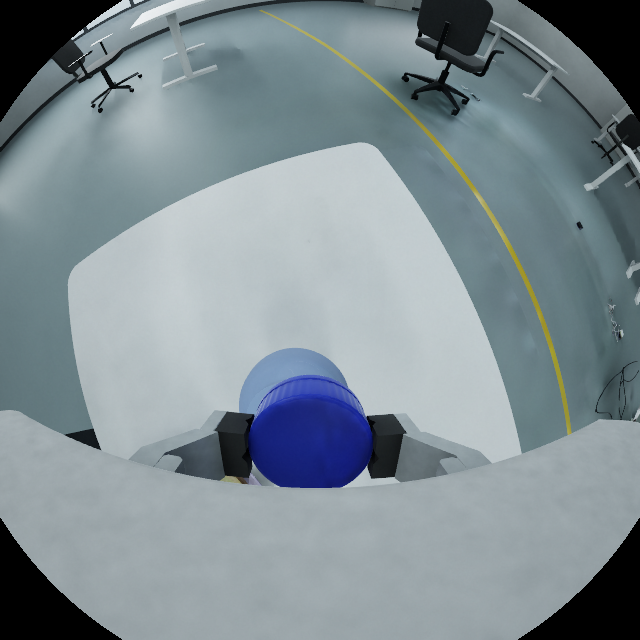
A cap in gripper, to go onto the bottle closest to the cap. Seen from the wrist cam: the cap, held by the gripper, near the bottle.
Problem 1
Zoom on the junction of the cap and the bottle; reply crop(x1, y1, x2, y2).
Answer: crop(210, 290, 460, 540)
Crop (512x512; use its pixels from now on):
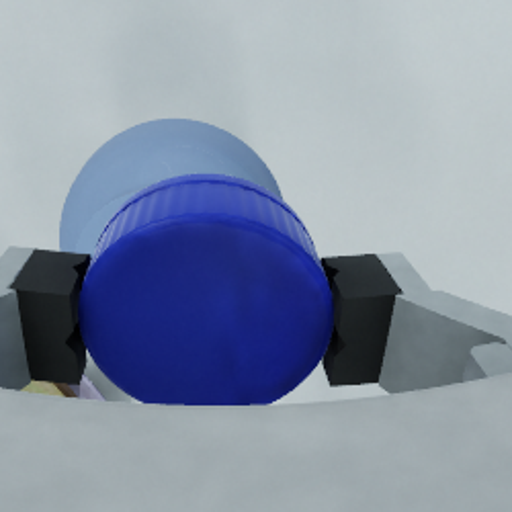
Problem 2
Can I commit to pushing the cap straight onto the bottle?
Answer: Not yet. Tilt the cap's tail end 16 degrees up in the image, pivoting on its leading end. Move the cap 9 mm left and 2 mm down in the image. Then slide it straight on.
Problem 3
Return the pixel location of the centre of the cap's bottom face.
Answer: x=205, y=276
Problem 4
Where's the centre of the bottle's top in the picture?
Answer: x=160, y=275
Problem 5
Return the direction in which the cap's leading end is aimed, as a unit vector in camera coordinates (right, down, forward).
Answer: [-0.03, -0.10, 0.99]
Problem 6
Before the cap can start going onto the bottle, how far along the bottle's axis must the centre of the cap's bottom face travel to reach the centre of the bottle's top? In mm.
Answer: Hard to tell when looking along the axis: roughly 1 to 13 mm. A look from the side would help.
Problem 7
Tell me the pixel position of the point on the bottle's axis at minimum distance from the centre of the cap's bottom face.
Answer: x=157, y=284
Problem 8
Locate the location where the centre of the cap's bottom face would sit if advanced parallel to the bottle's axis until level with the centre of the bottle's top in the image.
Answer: x=204, y=268
